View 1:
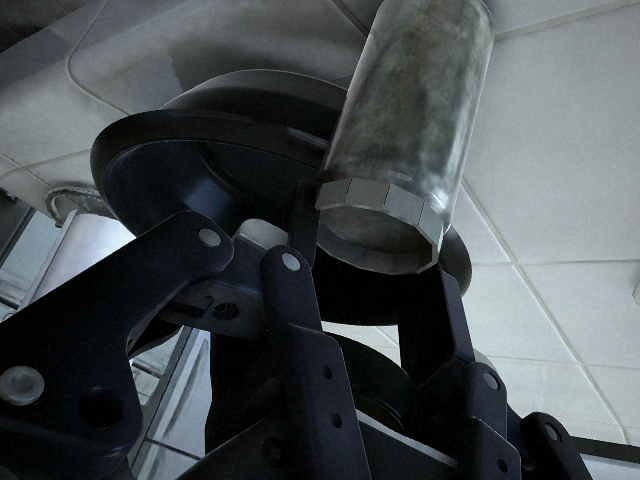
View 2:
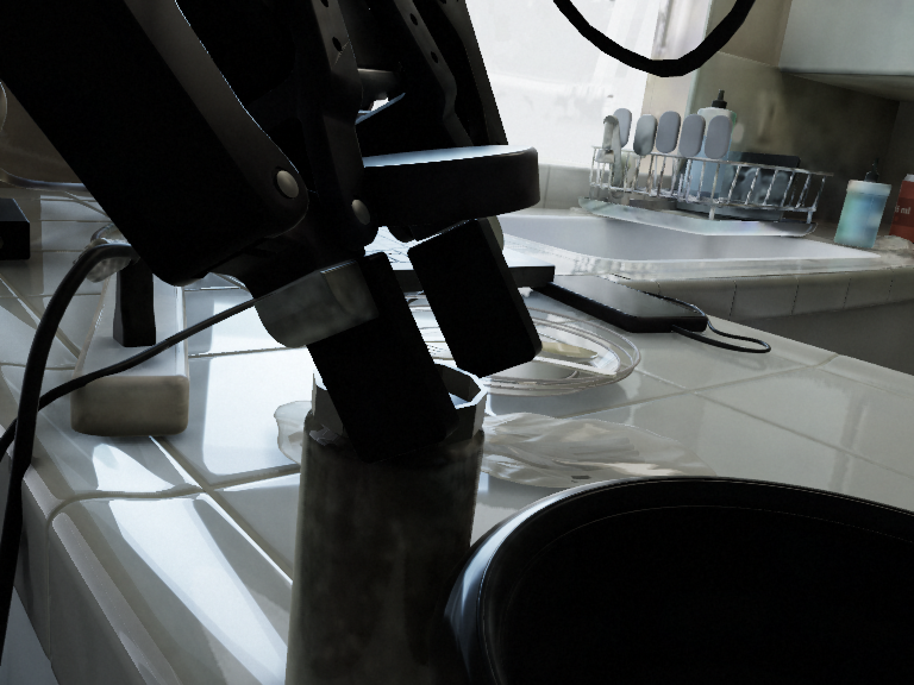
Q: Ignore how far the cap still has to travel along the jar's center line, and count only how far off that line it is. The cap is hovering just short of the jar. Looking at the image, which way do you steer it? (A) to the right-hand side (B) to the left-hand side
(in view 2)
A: B
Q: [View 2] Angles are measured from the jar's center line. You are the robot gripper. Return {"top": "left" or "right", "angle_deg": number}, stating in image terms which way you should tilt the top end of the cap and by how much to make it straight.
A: {"top": "right", "angle_deg": 11.7}
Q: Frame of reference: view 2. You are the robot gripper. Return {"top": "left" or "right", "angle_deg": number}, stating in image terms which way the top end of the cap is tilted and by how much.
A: {"top": "left", "angle_deg": 11.7}
